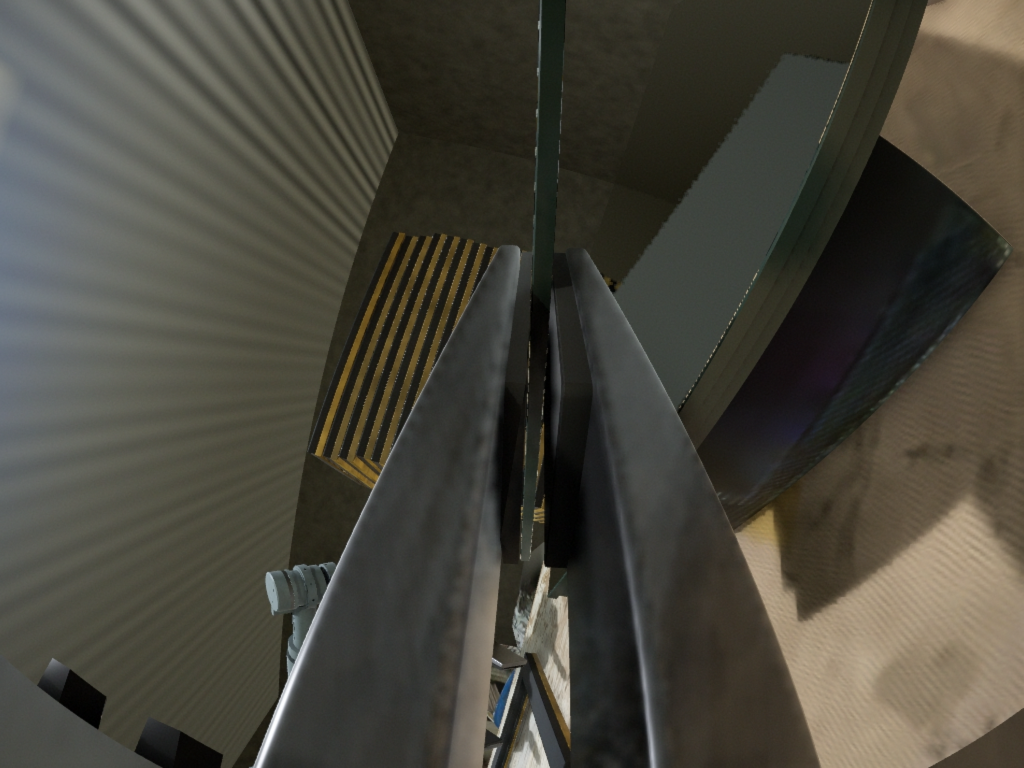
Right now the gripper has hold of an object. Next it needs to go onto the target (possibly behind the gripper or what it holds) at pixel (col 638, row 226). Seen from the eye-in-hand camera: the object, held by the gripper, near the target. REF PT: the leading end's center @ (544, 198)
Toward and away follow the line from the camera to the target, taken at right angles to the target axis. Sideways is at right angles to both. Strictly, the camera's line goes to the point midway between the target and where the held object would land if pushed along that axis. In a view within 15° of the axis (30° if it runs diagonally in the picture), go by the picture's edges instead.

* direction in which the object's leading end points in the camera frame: [1.00, 0.04, -0.04]
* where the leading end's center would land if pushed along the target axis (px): (633, 225)

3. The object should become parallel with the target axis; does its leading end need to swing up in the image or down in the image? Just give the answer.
down

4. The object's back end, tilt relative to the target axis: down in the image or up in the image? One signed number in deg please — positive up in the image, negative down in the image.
-13

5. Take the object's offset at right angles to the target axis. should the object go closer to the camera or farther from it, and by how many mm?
closer to the camera, 7 mm

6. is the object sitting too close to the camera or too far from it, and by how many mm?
too far from the camera, 7 mm

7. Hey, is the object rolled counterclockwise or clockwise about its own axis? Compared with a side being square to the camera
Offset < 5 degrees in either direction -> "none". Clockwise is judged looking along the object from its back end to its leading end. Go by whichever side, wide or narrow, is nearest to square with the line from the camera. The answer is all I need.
clockwise

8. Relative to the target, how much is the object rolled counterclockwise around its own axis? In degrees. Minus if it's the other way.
-4
